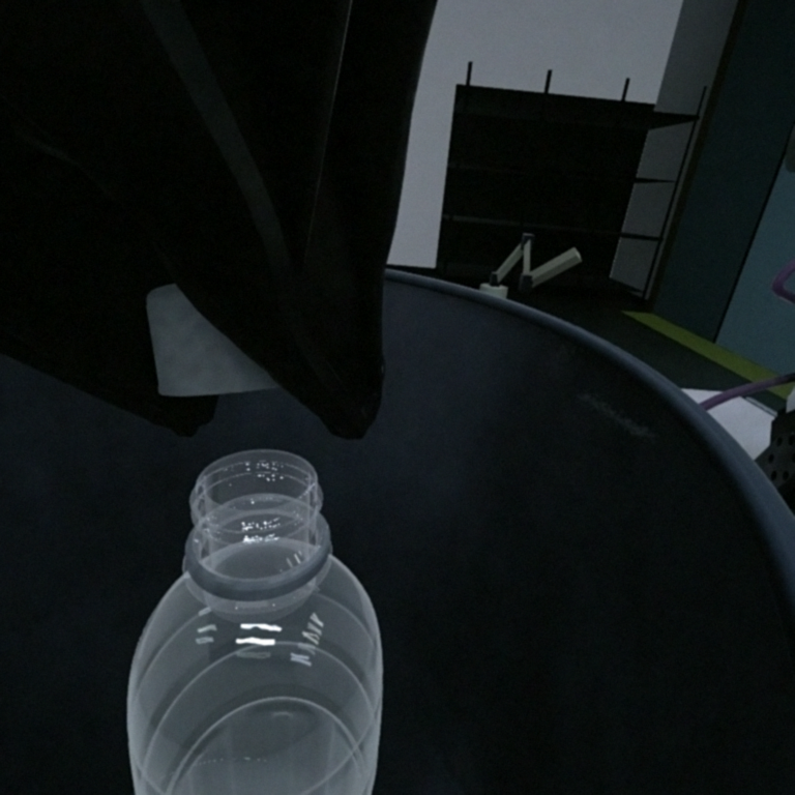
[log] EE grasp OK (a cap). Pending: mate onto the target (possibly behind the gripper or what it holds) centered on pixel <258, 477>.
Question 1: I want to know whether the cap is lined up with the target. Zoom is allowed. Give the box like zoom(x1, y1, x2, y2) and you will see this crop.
zoom(10, 250, 450, 690)
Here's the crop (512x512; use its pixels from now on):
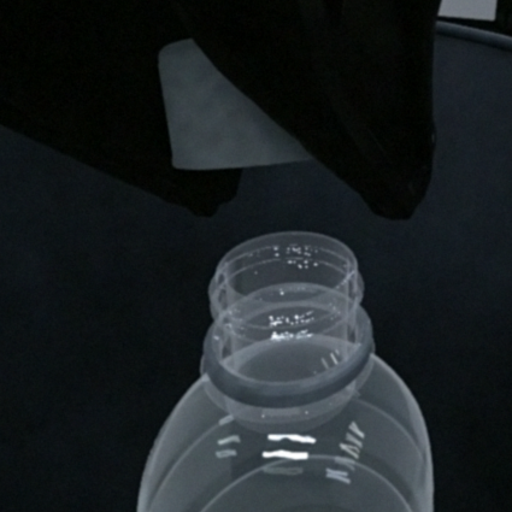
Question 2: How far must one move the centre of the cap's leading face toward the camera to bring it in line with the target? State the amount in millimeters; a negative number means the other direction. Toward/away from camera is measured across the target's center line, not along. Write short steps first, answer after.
Bottom at (286, 151), target at (288, 264)
Gap along the axis ≈ 25.6 mm
Pushed straight on, it lands at (291, 290)
Its miss has a component of 26.3 px toward the camera
Scale that way ≈ 3.27 px/mm
Offset = 26.3 / 3.27 = 8.0 mm
Final answer: -8.0
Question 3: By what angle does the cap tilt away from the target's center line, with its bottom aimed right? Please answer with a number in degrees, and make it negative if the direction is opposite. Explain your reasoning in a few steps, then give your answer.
Bottom at (286, 151)
10 mm back along its center line: (277, 85)
If it were straight, that would be at (284, 87)
The difference has a component of 6.8 px left
At about 7.14 px/mm, that's 6.8 / 7.14 = 1.0 mm
Its top leans asin(1.0 / 10) = 6° that way, so its bottom points right
Final answer: +6
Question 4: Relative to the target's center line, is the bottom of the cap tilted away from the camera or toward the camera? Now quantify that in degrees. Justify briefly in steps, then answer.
If it were straight, the cap would be seen about 68° from end-on
It's seen about 85° from end-on
Its top leans 85 - 68 = 17° away from the camera, so its bottom points toward the camera
Final answer: toward, 17 degrees
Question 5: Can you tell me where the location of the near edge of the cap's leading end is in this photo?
(283, 163)
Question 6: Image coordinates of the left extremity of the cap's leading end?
(174, 164)
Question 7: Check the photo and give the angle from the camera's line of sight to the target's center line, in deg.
57 degrees
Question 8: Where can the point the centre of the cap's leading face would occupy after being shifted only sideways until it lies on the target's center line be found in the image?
(283, 133)
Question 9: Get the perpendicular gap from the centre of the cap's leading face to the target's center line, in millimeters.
8.1 mm
